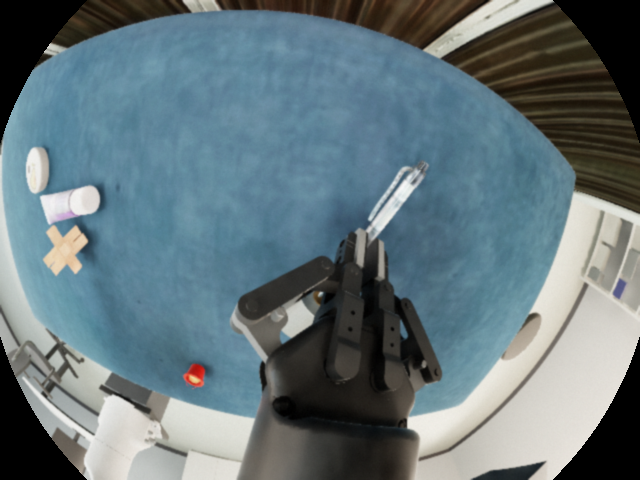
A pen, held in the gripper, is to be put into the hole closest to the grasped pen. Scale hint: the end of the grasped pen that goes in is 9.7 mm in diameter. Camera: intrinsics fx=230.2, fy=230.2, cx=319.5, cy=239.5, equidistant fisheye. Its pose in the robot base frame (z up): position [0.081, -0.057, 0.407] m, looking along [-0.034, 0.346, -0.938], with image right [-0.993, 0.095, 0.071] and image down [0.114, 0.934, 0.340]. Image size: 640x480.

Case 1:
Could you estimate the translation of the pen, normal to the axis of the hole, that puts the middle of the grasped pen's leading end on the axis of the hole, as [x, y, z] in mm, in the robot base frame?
[-1.6, 1.9, 1.0]
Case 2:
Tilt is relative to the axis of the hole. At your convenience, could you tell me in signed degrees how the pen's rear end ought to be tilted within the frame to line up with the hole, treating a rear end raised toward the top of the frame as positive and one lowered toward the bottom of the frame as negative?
-7.6°
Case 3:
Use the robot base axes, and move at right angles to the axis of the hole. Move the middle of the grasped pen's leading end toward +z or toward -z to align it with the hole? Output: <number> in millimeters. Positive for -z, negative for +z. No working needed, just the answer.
-1.0
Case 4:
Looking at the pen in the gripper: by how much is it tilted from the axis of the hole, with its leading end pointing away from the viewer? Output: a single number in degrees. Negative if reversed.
2.2
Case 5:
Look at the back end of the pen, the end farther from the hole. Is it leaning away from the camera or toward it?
Toward it
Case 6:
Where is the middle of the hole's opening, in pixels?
(320, 298)
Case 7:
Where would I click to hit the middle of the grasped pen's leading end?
(319, 295)
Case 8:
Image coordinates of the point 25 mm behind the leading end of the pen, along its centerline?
(334, 278)
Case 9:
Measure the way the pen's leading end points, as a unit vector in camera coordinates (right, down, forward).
[-0.49, 0.72, 0.49]
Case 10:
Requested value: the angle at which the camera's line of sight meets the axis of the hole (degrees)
51.3
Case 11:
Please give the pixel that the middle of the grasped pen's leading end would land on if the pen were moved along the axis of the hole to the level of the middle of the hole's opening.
(318, 296)
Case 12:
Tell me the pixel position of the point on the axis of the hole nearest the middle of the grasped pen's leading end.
(321, 298)
